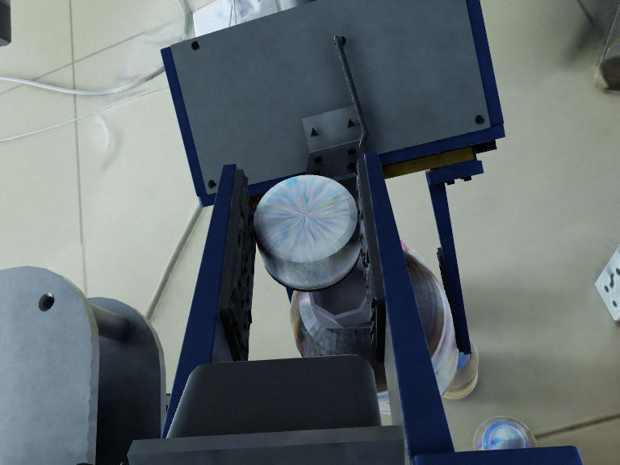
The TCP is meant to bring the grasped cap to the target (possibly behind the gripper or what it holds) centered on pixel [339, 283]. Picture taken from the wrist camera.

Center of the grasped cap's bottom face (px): (310, 246)
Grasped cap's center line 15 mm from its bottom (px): (305, 221)
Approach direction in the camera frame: [0.28, 0.37, 0.88]
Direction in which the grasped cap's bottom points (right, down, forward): [0.10, 0.52, 0.85]

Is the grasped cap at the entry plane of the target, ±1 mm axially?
No
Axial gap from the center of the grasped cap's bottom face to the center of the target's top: 33.8 mm
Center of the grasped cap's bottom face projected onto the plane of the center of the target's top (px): (336, 278)

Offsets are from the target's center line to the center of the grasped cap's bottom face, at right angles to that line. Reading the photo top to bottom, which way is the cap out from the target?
Toward the top

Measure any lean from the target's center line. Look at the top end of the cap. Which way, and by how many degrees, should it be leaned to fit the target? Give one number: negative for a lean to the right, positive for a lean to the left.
+11°

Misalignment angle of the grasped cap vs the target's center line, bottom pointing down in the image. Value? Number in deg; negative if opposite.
9

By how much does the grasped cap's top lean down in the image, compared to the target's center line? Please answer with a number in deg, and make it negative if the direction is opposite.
-9
